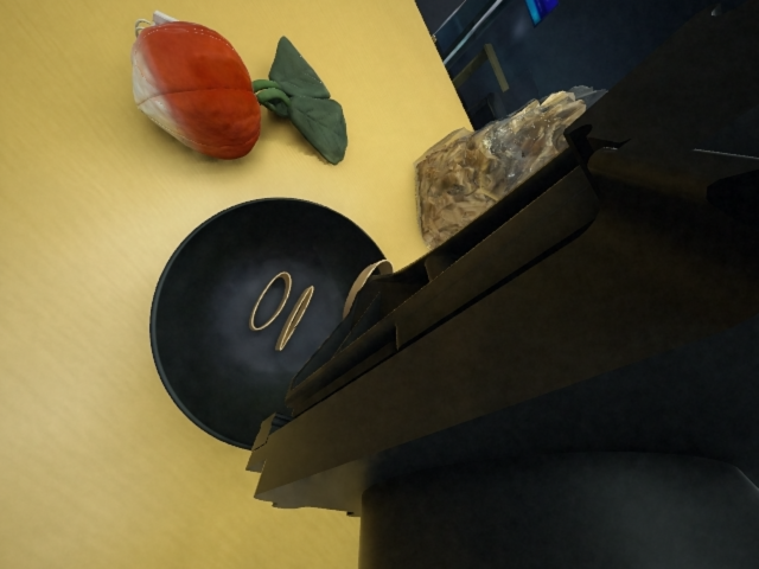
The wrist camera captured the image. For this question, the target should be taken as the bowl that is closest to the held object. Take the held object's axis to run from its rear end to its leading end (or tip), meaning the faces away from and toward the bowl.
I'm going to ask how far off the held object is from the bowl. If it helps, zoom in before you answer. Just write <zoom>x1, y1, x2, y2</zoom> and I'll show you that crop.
<zoom>60, 119, 510, 569</zoom>
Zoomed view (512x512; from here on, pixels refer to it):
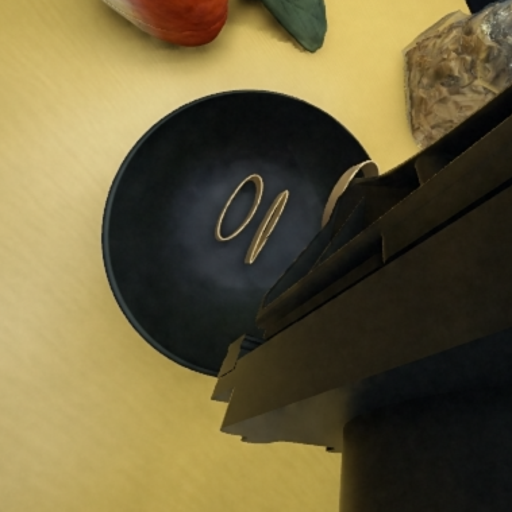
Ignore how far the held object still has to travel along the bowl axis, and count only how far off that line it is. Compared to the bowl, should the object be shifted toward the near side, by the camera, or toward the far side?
Toward the near side, 19.5 mm.
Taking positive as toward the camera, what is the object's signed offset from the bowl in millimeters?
-19.5 mm
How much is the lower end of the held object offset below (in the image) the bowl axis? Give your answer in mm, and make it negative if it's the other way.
-1.2
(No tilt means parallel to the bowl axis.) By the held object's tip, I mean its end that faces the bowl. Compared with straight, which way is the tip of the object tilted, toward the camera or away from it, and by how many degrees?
Away from the camera, 5.7°
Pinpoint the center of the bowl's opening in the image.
(294, 218)
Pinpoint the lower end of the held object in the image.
(344, 203)
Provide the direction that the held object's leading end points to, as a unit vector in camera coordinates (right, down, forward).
[-0.55, 0.15, 0.82]
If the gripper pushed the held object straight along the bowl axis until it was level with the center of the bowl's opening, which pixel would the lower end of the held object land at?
(320, 210)
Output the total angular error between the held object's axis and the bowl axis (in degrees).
5.9 degrees
